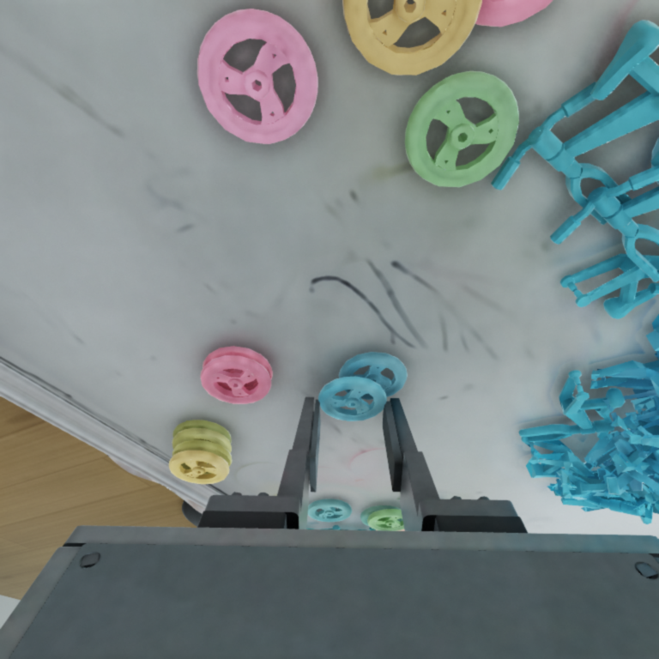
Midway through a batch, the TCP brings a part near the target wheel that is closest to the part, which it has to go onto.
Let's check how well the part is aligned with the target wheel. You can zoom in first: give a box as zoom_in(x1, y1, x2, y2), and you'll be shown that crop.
zoom_in(290, 300, 460, 470)
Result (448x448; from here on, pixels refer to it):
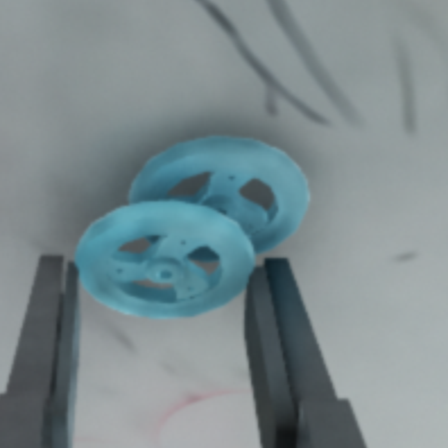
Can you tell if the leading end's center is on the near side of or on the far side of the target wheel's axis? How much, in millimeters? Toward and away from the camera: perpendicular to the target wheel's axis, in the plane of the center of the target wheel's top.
6.7 mm to the far side
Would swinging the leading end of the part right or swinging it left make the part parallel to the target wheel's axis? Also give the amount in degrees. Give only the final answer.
1° left
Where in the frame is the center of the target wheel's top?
(218, 213)
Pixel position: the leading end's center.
(164, 250)
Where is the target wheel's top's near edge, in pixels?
(216, 154)
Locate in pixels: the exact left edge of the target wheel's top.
(129, 218)
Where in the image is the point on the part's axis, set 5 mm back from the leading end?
(164, 274)
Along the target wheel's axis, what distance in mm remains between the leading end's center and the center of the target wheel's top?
2.1 mm
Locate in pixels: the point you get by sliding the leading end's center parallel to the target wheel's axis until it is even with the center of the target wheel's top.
(164, 240)
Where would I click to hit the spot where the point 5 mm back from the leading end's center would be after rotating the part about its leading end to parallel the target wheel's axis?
(165, 274)
